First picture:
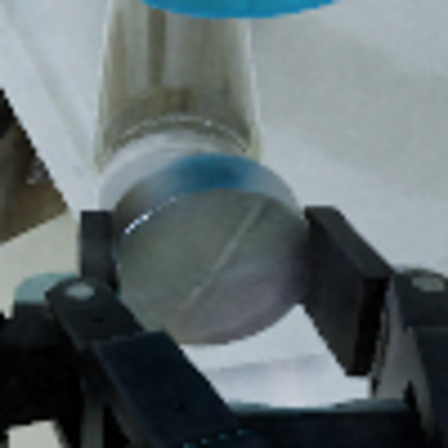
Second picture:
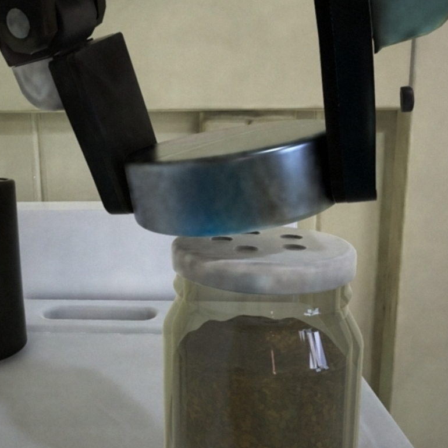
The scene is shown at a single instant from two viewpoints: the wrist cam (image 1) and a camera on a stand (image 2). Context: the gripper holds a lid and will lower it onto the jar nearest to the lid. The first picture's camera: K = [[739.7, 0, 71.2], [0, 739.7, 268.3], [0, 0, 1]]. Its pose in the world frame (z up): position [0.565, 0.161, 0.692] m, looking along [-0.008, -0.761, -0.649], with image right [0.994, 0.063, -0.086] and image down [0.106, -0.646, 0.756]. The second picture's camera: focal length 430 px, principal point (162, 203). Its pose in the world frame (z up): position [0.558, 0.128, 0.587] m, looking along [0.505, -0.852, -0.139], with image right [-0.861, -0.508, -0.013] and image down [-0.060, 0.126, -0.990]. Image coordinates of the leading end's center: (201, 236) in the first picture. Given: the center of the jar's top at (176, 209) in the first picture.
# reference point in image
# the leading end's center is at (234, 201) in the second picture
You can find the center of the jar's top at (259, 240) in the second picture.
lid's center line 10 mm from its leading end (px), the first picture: (208, 264)
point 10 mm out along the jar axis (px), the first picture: (177, 240)
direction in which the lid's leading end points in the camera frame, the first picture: [-0.02, -0.64, 0.77]
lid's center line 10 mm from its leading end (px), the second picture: (228, 157)
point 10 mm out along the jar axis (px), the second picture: (260, 194)
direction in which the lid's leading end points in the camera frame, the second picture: [0.18, 0.95, 0.24]
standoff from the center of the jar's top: 8 mm
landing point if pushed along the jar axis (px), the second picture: (234, 238)
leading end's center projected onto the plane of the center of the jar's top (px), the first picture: (200, 211)
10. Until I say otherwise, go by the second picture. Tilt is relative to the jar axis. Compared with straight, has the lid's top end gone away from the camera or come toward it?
Toward
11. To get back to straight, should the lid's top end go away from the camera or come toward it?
Away
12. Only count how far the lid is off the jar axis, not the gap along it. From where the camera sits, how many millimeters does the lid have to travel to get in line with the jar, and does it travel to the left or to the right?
5 mm, to the right
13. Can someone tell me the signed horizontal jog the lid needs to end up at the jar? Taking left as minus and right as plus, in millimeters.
+5 mm
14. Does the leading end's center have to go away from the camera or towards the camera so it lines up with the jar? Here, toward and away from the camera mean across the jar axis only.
towards
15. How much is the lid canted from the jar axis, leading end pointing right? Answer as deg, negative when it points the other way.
+8
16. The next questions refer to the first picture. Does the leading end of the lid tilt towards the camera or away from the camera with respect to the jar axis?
away
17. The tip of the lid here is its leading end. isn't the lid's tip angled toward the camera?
no
